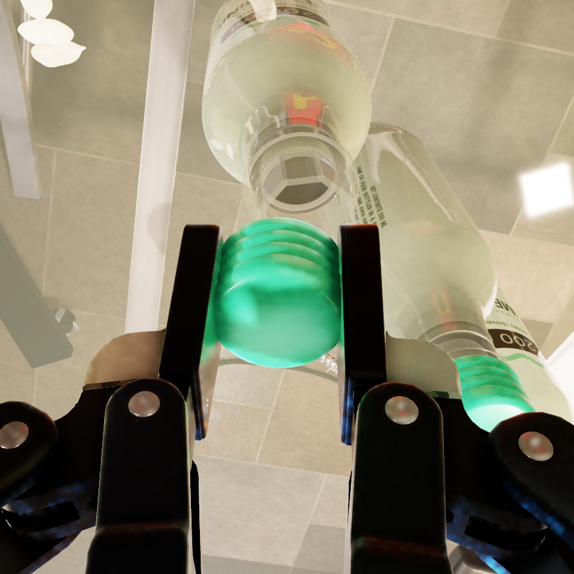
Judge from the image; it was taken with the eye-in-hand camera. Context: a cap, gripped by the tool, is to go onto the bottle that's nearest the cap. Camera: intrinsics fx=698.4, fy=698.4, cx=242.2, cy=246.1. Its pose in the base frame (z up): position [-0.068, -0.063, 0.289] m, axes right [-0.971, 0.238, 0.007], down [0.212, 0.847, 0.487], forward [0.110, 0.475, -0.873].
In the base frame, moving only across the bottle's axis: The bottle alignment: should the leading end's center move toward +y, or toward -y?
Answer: -y
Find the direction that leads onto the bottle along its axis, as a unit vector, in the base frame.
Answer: [0.00, 0.00, -1.00]
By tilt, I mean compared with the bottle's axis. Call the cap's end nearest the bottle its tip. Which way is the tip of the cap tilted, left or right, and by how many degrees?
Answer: Right, 6 degrees
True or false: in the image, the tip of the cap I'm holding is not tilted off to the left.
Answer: True
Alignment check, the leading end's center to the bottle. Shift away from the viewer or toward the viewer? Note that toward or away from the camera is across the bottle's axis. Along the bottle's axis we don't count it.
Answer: Toward
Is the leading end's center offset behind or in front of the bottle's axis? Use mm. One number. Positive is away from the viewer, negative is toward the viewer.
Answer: 8
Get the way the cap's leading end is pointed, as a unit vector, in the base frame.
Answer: [-0.11, -0.12, -0.99]
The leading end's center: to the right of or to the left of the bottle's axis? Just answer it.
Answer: Left
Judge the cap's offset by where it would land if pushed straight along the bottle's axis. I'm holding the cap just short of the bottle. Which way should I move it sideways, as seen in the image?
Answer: Right.
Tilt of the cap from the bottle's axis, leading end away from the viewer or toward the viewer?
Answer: Toward
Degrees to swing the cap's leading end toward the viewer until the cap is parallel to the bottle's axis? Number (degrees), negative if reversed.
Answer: -8
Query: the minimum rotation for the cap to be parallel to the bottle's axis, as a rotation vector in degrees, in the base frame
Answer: [7, -7, 0]
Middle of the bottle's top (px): [307, 221]
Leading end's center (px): [280, 266]
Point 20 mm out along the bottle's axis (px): [316, 272]
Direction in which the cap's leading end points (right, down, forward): [0.07, -0.61, 0.79]
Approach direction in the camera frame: [-0.01, -0.49, 0.87]
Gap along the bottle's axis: 3 mm
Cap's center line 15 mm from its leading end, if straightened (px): [284, 308]
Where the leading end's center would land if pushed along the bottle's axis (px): [279, 260]
